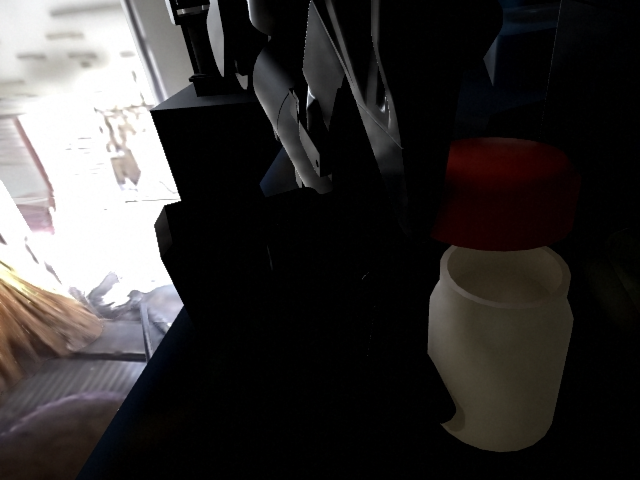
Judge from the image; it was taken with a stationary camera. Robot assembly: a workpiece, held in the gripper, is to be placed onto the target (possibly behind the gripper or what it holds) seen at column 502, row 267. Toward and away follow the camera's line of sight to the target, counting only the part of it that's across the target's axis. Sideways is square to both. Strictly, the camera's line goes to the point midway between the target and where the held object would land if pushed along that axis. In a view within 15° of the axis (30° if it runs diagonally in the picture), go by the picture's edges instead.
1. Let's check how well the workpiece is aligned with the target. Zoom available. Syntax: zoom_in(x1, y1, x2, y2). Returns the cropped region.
zoom_in(350, 80, 630, 360)
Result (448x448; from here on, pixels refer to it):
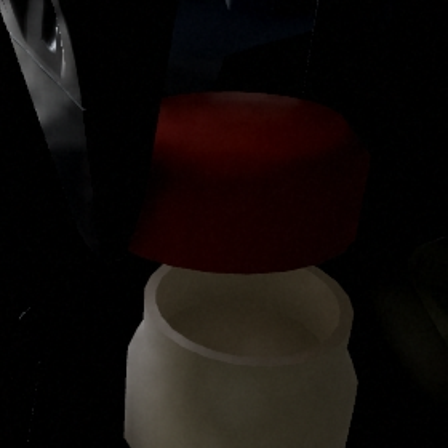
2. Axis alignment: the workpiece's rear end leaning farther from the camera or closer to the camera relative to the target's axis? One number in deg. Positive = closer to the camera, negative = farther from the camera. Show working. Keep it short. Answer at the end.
If it were straight, the workpiece would be seen about 59° from end-on
It's seen about 66° from end-on
Its rear end leans 66 - 59 = 7° farther from the camera, so its lower end points closer to the camera
Final answer: -7
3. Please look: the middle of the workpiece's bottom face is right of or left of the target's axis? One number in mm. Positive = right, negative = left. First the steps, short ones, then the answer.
Lower end at x=219, y=215, target at x=243, y=299
Gap along the axis ≈ 13.8 mm
Pushed straight on, it lands at x=213, y=279
Its miss has a component of 32.1 px left
Scale that way ≈ 5.99 px/mm
Offset = 32.1 / 5.99 = 5.4 mm
Final answer: -5.4
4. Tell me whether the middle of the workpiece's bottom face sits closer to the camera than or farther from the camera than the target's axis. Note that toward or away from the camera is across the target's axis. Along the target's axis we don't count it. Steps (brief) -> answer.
Lower end at x=219, y=215, target at x=243, y=299
Gap along the axis ≈ 13.8 mm
Pushed straight on, it lands at x=213, y=279
Its miss has a component of 16.8 px farther from the camera
Scale that way ≈ 3.3 px/mm
Offset = 16.8 / 3.3 = 5.1 mm
Final answer: Farther
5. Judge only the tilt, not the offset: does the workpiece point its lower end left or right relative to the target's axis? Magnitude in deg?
0°
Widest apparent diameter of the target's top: 211 px
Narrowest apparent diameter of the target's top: 118 px
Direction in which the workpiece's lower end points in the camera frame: [0.09, 0.88, 0.46]
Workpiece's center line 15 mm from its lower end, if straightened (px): x=225, y=135
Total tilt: 7°
